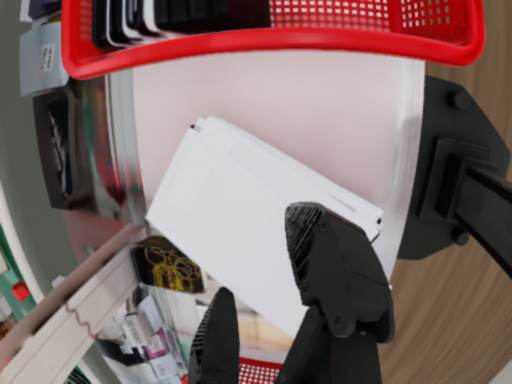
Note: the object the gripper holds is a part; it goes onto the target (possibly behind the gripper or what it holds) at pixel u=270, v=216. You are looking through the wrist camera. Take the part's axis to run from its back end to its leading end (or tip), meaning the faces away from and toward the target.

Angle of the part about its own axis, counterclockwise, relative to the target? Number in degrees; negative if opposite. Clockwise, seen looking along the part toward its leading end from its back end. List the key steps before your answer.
Across its leading end, its midline runs from (165, 176) to (348, 321)
Matched to the target, that would run from (164, 178) to (349, 320)
So it's rolled about 1° clockwise
Answer: -1

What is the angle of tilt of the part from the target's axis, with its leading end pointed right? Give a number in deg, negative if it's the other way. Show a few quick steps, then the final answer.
Leading end at (256, 252)
10 mm back along its center line: (251, 259)
If it were straight, that would be at (253, 261)
The difference has a component of 2.7 px left
At about 1.5 px/mm, that's 2.7 / 1.5 = 1.8 mm
Its back end leans asin(1.8 / 10) = 10° that way, so its leading end points right
Answer: 10

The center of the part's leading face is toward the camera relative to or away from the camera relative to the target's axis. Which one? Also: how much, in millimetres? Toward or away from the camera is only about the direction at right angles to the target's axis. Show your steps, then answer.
Leading end at (256, 252), target at (270, 216)
Gap along the axis ≈ 49.1 mm
Pushed straight on, it lands at (265, 221)
Its miss has a component of 5.7 px away from the camera
Scale that way ≈ 1.03 px/mm
Offset = 5.7 / 1.03 = 5.5 mm
Answer: away, 5.5 mm

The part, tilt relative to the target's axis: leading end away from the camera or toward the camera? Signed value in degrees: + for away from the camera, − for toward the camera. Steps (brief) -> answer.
Leading end at (256, 252)
10 mm back along its center line: (251, 259)
If it were straight, that would be at (253, 261)
The difference has a component of 0.5 px toward the camera
At about 1.18 px/mm, that's 0.5 / 1.18 = 0.4 mm
Its back end leans asin(0.4 / 10) = 2° that way, so its leading end points away from the camera
Answer: 2
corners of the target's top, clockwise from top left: (208, 115), (380, 232), (318, 294), (165, 199)
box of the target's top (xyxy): [165, 115, 380, 294]
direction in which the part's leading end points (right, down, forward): [0.33, -0.27, 0.91]
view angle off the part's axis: 35 degrees
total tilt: 11 degrees
